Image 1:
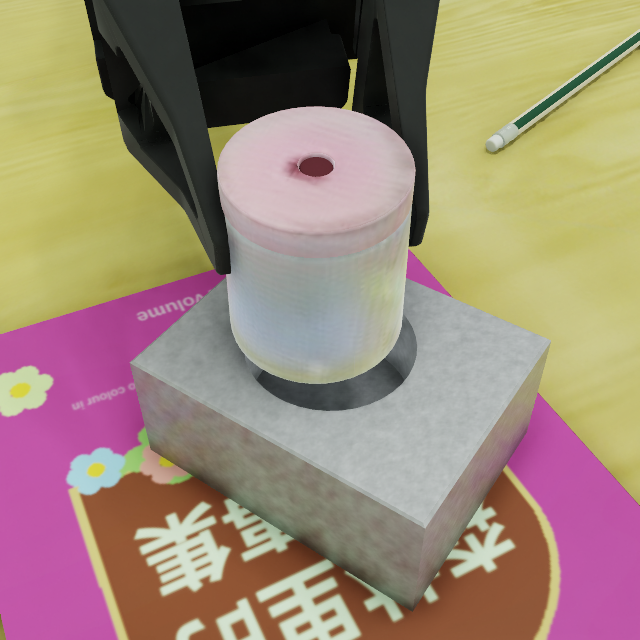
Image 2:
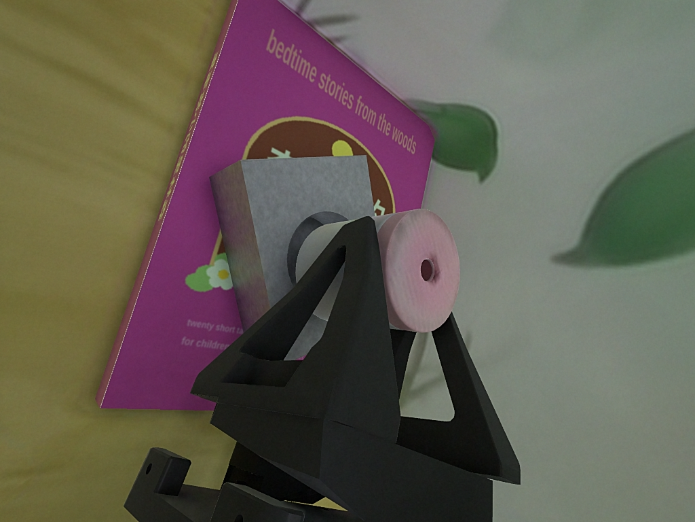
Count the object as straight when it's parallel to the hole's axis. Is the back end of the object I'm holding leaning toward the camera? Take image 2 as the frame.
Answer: No.
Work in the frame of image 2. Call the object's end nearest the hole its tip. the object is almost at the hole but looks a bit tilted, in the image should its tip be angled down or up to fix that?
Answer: its tip should be angled up.
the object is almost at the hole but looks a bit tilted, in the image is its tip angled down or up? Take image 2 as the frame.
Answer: its tip is angled down.
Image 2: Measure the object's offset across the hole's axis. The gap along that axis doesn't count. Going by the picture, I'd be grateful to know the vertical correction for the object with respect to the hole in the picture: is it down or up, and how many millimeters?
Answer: Up, 6.3 mm
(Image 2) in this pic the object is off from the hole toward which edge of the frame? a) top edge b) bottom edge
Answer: b
